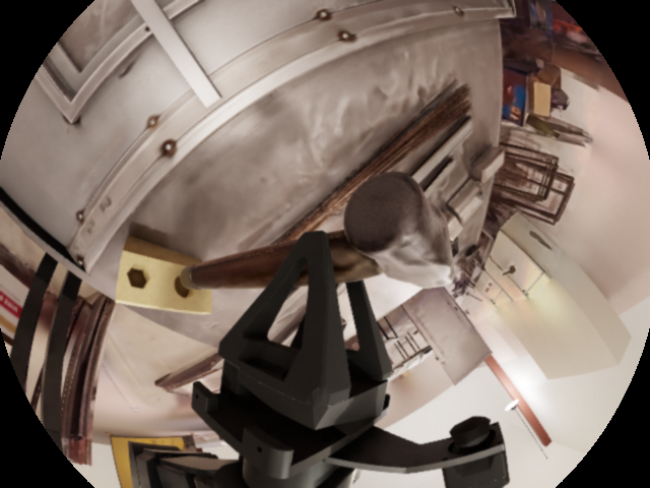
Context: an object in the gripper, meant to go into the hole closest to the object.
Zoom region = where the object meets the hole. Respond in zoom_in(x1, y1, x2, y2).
zoom_in(120, 210, 230, 320)
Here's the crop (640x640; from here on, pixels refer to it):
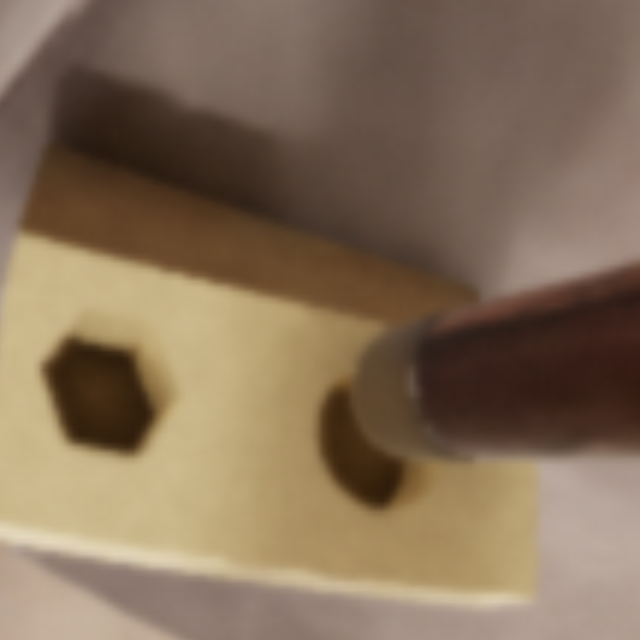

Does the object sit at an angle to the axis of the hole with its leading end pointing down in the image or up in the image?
up

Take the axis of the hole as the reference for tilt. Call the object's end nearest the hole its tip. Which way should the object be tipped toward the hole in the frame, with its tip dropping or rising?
dropping
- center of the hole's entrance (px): [383, 436]
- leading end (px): [407, 392]
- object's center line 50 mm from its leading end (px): [517, 378]
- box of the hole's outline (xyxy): [317, 364, 448, 510]
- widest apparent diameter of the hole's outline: 147 px
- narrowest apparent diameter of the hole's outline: 127 px
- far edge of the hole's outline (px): [440, 409]
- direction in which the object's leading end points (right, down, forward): [-0.83, 0.16, 0.54]
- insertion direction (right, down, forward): [-0.80, 0.28, 0.53]

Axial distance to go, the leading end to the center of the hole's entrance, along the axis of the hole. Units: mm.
Hard to tell from this far: about 0 to 30 mm. A closer look would settle it.
